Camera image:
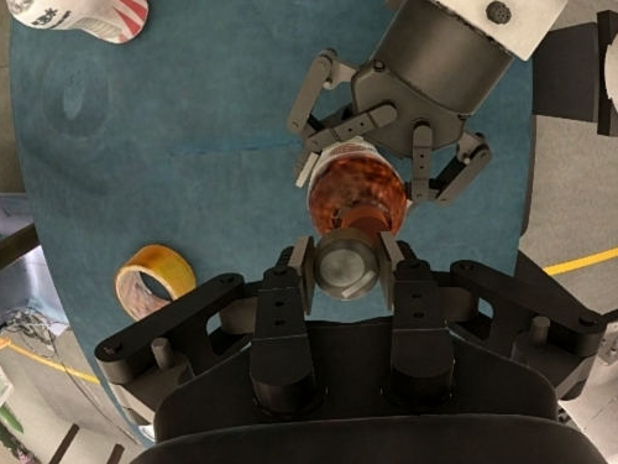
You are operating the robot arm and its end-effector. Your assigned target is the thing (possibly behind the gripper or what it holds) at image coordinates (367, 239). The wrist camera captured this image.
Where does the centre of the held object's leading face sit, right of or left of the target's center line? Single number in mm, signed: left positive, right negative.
+12.2
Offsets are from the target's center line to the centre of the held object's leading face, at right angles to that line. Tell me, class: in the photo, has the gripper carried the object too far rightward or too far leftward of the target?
It has carried it too far leftward.
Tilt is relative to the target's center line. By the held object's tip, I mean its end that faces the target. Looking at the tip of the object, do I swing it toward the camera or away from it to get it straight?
Toward
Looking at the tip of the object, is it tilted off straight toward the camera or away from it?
Away
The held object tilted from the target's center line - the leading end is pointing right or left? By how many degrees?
Right, 0.5°
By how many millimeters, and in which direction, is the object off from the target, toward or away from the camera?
2.3 mm away from the camera
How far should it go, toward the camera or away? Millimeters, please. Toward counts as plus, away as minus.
+2.3 mm
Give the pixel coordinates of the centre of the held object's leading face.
(345, 257)
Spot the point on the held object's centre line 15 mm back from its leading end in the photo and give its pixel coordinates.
(346, 269)
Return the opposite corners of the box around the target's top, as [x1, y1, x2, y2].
[342, 216, 391, 261]
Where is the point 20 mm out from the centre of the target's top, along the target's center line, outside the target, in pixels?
(372, 257)
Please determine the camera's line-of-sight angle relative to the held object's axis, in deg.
19.8°
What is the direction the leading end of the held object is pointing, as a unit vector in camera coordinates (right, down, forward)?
[-0.04, -0.07, 1.00]
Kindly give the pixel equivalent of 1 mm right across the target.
2.0
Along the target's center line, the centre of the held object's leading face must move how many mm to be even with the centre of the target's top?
10.2 mm
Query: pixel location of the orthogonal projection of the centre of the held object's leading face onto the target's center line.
(369, 248)
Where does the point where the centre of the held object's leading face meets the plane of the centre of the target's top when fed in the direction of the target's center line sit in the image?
(344, 248)
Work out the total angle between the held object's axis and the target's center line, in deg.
8.4°
